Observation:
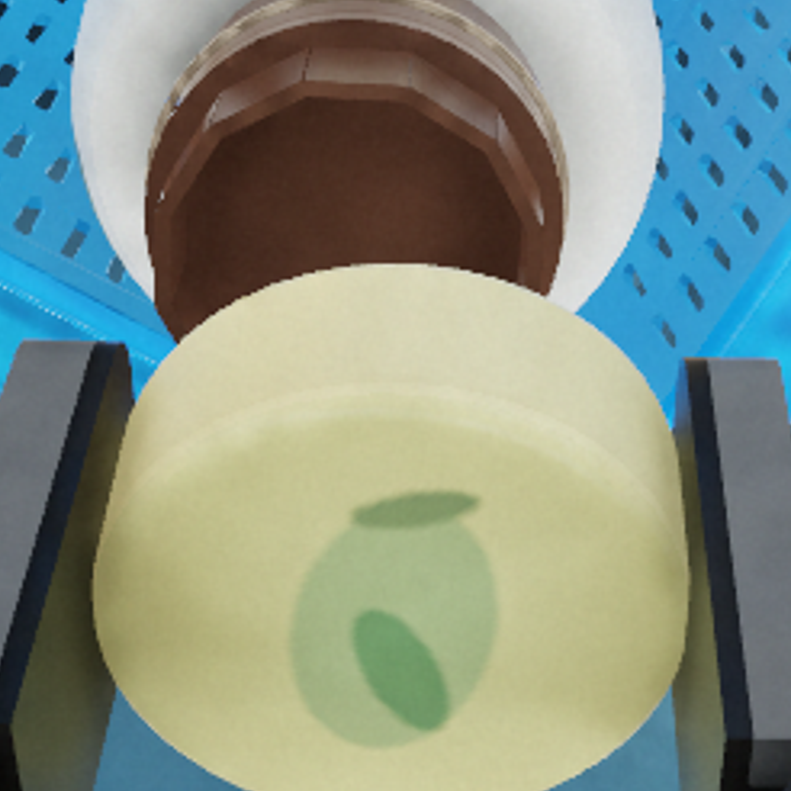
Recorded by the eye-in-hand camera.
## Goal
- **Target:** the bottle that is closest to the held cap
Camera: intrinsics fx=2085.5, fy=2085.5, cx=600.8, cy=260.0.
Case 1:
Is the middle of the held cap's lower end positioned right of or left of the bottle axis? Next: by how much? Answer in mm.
right, 5.7 mm
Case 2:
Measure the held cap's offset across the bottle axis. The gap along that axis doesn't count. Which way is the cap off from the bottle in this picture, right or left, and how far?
Right, 5.7 mm
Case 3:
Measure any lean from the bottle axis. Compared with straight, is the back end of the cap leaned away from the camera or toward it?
Away from the camera
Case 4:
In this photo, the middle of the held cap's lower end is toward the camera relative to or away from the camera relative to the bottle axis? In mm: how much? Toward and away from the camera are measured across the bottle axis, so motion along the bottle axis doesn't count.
away, 3.1 mm
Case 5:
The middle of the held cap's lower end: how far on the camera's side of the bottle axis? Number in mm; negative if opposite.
-3.1
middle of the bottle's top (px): (348, 269)
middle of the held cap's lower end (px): (403, 478)
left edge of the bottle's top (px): (147, 251)
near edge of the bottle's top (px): (364, 78)
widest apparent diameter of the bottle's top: 396 px
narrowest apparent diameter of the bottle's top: 364 px
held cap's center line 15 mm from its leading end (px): (393, 630)
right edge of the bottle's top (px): (545, 287)
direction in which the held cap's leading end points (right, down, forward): [-0.04, -0.58, 0.81]
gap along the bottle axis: 33.5 mm
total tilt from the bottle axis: 15.6 deg
